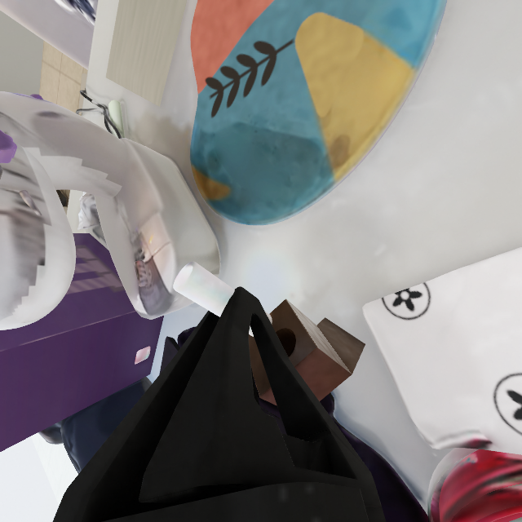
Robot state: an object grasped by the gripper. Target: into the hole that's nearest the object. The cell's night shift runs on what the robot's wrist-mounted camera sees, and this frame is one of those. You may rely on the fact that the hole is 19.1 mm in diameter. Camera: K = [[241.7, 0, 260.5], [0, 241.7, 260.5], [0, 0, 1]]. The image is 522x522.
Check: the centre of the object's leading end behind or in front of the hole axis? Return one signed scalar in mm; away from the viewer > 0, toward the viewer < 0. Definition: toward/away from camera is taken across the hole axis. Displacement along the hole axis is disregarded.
1.0
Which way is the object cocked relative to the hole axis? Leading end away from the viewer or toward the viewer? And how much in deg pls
away, 1 degree
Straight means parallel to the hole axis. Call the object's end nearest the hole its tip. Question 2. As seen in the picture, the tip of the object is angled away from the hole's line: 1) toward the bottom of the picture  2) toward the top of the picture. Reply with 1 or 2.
2
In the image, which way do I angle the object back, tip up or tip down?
Tip down
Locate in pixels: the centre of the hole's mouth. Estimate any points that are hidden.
(281, 344)
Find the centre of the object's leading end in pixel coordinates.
(261, 325)
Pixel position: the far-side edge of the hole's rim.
(271, 337)
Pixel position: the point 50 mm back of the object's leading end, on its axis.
(184, 275)
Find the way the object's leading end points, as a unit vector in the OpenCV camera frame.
[0.64, 0.56, 0.53]
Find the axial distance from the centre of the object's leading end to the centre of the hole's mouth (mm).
18.1 mm
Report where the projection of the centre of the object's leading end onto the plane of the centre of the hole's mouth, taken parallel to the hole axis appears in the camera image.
(282, 340)
